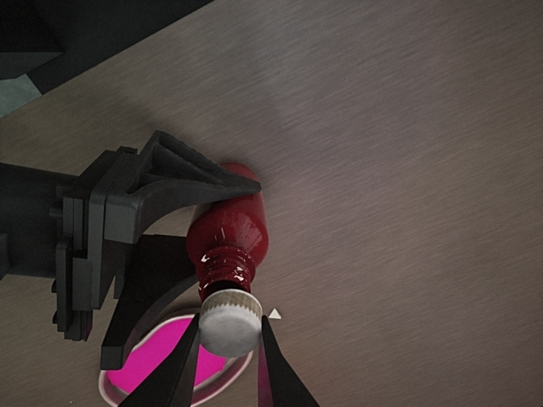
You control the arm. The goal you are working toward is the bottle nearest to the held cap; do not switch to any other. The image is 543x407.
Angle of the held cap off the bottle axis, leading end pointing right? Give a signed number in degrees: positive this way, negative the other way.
3
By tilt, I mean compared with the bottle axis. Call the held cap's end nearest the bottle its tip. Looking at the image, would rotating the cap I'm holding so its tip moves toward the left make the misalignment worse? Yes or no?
No
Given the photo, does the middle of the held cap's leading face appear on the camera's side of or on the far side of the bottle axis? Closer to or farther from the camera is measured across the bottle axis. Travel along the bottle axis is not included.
Far side
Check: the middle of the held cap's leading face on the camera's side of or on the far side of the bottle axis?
Far side
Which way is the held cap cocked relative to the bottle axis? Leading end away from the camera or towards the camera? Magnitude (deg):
Away, 1°
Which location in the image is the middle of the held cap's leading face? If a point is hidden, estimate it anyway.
[231, 312]
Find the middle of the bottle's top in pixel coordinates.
[224, 296]
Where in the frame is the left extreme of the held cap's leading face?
[201, 310]
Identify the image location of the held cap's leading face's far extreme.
[230, 334]
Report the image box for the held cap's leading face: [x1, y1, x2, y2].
[201, 288, 262, 334]
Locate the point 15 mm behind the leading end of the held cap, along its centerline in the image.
[228, 337]
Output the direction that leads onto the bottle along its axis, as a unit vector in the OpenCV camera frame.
[-0.09, -0.44, 0.89]
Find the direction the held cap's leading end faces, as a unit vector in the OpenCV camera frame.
[-0.03, -0.42, 0.91]
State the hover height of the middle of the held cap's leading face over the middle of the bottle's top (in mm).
6 mm
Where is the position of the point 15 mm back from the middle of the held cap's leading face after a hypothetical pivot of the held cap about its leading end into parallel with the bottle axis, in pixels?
[230, 337]
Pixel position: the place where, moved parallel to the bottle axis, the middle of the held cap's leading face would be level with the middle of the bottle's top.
[232, 303]
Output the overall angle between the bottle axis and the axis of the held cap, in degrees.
4°
